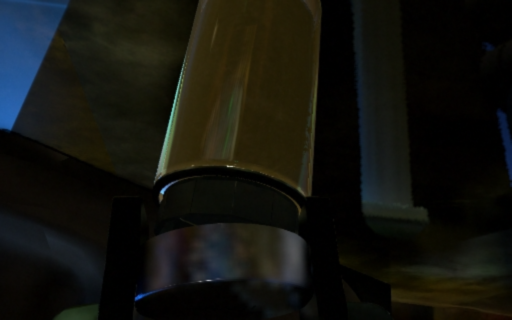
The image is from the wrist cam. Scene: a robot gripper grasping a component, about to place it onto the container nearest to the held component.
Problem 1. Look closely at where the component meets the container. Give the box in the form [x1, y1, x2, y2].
[90, 10, 400, 320]
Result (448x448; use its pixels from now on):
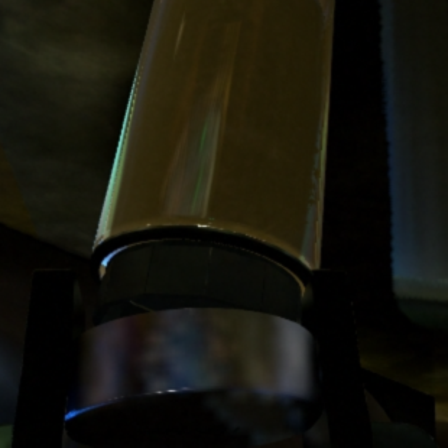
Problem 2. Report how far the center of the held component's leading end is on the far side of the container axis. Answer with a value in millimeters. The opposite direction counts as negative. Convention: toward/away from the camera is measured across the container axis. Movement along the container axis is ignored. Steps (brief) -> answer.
Leading end at [192, 355], container at [196, 337]
Gap along the axis ≈ 4.1 mm
Pushed straight on, it lands at [195, 333]
Its miss has a component of 3.8 px towards the camera
Scale that way ≈ 1.97 px/mm
Offset = 3.8 / 1.97 = 1.9 mm
=> -1.9
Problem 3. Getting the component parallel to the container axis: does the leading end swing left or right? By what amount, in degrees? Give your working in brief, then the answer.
Leading end at [192, 355]
10 mm back along its center line: [194, 412]
If it were straight, that would be at [183, 412]
The difference has a component of 10.4 px right
At about 5.96 px/mm, that's 10.4 / 5.96 = 1.7 mm
Its back end leans asin(1.7 / 10) = 10° that way, so its leading end points left
=> Right, 10 deg
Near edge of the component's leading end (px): [199, 307]
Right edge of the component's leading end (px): [313, 351]
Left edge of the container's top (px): [92, 322]
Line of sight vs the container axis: 70 deg
